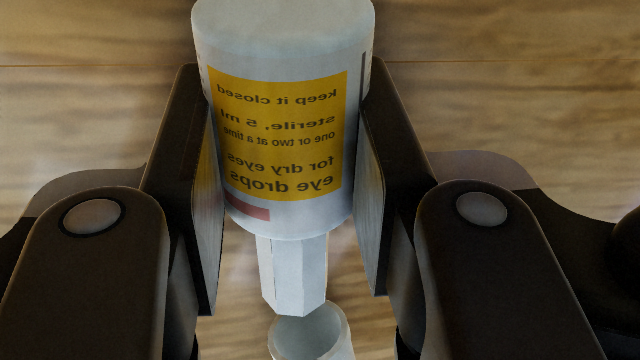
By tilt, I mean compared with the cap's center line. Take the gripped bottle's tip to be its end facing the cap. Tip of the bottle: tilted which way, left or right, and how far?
11° to the left

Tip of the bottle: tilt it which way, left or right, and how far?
11° to the right

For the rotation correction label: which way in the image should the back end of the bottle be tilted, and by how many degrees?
Left, 11°

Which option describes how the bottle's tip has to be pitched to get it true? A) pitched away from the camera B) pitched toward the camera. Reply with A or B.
B

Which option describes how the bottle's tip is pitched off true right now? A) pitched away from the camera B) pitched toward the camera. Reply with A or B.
A

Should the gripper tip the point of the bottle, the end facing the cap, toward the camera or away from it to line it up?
Toward the camera

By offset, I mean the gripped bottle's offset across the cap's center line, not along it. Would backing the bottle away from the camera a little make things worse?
Yes

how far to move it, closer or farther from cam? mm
closer, 3 mm

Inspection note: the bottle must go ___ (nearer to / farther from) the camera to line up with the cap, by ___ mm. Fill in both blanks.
Nearer to, 3 mm

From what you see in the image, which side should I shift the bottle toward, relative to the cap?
The left

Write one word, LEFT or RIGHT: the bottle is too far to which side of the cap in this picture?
RIGHT

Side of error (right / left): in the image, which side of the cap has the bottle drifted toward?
Right
